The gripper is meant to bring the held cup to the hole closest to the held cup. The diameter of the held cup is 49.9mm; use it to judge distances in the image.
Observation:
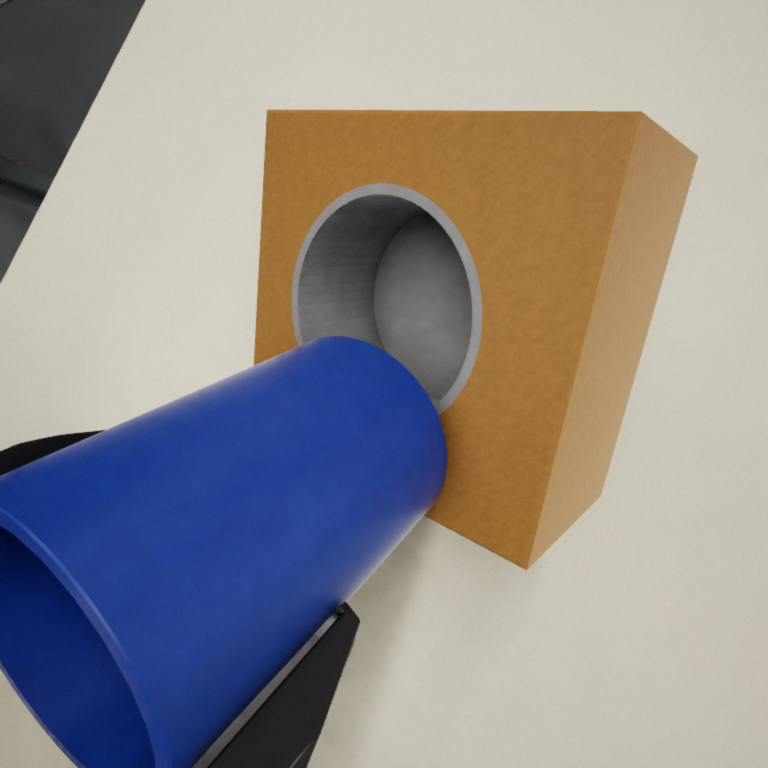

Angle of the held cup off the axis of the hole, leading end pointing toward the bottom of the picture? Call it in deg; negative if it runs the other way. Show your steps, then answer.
Leading end at (354, 435)
50 mm back along its center line: (188, 555)
If it were straight, that would be at (159, 505)
The difference has a component of 53.5 px toward the bottom of the picture
At about 5.8 px/mm, that's 53.5 / 5.8 = 9.2 mm
Its tail end leans asin(9.2 / 50) = 11° that way, so its leading end points toward the top of the picture
So: -11

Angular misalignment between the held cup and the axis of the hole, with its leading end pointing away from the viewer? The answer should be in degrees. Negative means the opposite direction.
+4

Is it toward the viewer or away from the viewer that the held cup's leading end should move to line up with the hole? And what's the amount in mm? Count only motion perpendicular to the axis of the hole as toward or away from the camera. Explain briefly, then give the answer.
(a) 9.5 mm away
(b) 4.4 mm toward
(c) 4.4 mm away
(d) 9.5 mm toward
Leading end at (354, 435), hole at (373, 312)
Gap along the axis ≈ 6.6 mm
Pushed straight in, it lands at (371, 429)
Its miss has a component of 29.1 px away from the viewer
Scale that way ≈ 3.05 px/mm
Offset = 29.1 / 3.05 = 9.5 mm
So: d

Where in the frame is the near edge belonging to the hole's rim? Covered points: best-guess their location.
(468, 280)

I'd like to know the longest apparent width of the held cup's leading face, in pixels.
207 px

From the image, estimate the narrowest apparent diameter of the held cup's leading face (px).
151 px

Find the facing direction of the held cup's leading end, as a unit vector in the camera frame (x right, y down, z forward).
[0.52, -0.33, 0.79]

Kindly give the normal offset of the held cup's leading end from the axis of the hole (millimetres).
29.2 mm
